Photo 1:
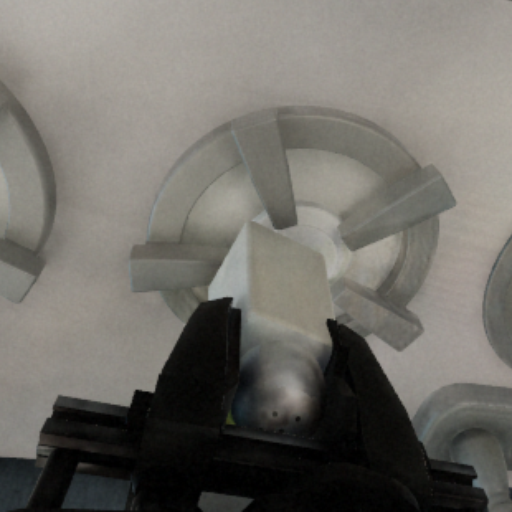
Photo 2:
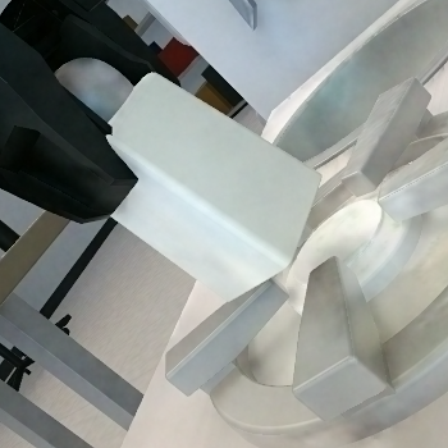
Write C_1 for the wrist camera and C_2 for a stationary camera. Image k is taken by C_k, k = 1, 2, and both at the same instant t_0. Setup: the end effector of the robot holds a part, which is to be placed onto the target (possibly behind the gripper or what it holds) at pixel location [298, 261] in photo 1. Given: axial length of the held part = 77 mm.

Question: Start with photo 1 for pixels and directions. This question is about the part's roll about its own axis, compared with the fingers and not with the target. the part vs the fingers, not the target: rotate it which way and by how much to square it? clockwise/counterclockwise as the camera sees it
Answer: counterclockwise, 13°

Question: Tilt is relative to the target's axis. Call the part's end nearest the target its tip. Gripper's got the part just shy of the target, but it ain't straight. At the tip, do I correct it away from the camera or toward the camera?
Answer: Toward

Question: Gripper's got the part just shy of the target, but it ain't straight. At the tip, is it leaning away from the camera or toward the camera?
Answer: Away

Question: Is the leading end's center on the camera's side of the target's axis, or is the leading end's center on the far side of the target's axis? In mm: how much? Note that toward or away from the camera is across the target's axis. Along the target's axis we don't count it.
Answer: Camera's side, 10.5 mm

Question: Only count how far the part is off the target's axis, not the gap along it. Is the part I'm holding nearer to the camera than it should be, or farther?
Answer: It's nearer than it should be.
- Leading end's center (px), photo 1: [266, 273]
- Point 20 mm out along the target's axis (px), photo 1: [304, 290]
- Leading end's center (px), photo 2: [274, 240]
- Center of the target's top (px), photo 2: [334, 240]
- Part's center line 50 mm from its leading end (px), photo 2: [131, 144]
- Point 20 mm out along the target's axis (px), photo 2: [292, 198]
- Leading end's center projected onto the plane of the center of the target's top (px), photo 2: [316, 280]
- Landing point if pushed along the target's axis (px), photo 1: [264, 246]

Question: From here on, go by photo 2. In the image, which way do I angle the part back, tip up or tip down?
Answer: Tip down

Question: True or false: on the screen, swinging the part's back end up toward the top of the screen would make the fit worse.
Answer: False
